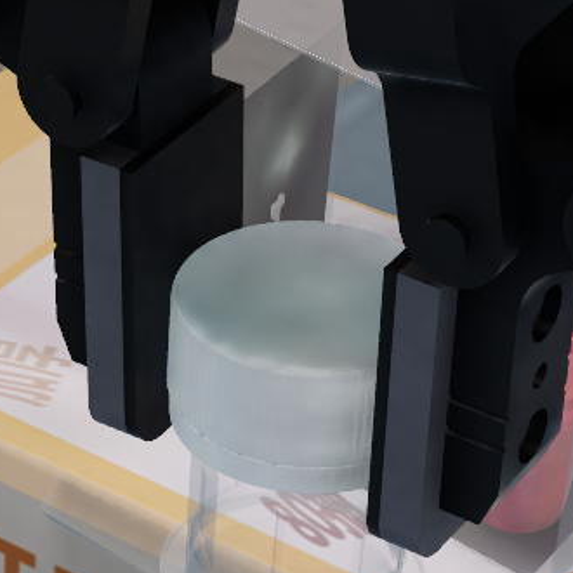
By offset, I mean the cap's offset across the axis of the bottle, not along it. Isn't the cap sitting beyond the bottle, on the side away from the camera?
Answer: Yes
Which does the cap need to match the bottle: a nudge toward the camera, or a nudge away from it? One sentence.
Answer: It needs a nudge toward the camera.
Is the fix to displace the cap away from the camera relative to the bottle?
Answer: No
